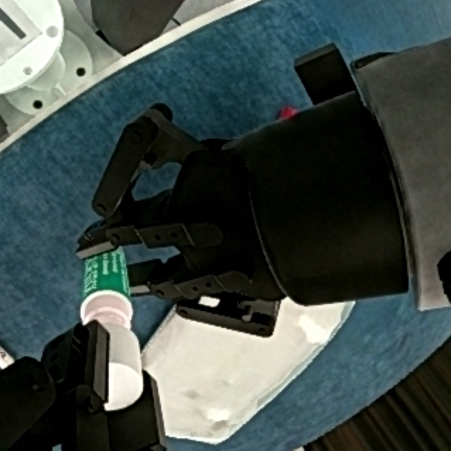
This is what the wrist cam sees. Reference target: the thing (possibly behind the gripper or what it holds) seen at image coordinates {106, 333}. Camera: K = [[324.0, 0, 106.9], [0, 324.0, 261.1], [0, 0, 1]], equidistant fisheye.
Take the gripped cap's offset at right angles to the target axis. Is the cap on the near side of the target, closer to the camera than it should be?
Yes
